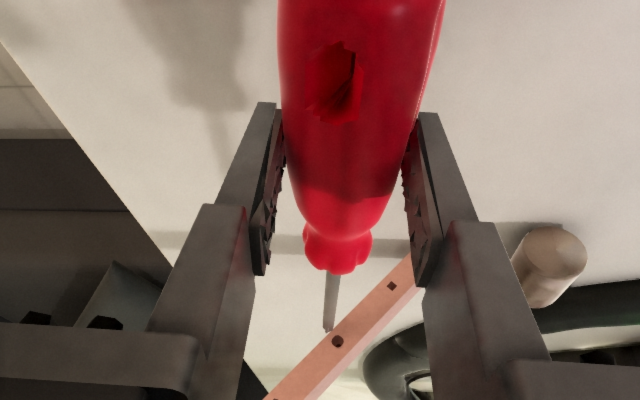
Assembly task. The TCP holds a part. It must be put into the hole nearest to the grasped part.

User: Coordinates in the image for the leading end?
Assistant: (327, 331)
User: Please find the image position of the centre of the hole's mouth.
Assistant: (337, 341)
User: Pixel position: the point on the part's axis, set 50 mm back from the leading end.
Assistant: (331, 295)
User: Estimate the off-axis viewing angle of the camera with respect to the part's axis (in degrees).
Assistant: 17 deg
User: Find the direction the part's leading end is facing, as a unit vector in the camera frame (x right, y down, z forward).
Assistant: [-0.02, 0.56, 0.83]
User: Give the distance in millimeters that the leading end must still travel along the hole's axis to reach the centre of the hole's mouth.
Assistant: 6.3 mm
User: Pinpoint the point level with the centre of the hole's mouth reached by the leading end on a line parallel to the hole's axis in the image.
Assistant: (328, 335)
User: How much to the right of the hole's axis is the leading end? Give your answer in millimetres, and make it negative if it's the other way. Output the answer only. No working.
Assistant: -4.3
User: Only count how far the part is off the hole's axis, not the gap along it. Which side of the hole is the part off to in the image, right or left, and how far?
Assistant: Left, 4.3 mm
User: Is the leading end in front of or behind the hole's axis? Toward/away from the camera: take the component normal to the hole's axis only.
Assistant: Behind
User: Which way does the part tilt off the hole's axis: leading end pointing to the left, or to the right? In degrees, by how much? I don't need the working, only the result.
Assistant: Left, 6 deg
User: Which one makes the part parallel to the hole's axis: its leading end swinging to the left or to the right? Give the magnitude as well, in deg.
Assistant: Right, 6 deg
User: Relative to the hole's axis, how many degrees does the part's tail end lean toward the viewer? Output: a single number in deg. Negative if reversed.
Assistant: 3
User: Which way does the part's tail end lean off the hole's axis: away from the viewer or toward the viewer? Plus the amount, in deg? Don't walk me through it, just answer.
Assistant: Toward, 3 deg
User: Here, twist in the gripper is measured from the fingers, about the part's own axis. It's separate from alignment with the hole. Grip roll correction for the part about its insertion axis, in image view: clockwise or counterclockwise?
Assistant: clockwise
